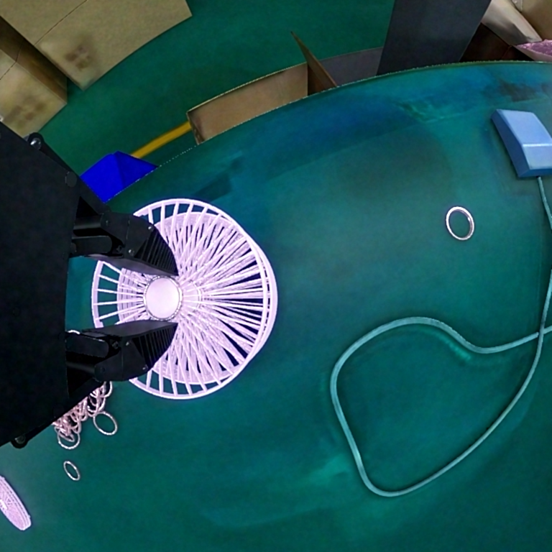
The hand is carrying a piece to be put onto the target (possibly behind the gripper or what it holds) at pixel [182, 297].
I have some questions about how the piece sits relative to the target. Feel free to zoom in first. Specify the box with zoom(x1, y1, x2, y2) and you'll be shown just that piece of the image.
zoom(10, 130, 300, 420)
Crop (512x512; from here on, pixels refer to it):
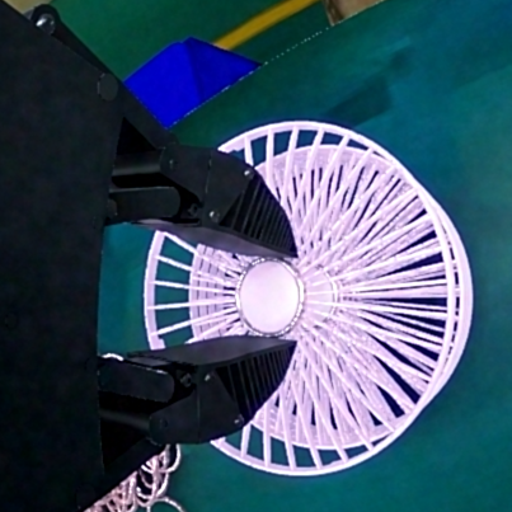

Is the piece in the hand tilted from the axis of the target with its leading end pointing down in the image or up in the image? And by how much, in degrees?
Down, 0.6°
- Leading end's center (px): [282, 297]
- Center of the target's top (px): [305, 296]
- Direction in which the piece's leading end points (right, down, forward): [0.12, 0.09, 0.99]
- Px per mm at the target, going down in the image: 2.3
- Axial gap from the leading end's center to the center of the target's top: 22.9 mm
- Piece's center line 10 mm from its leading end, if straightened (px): [270, 297]
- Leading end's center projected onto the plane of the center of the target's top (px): [306, 298]
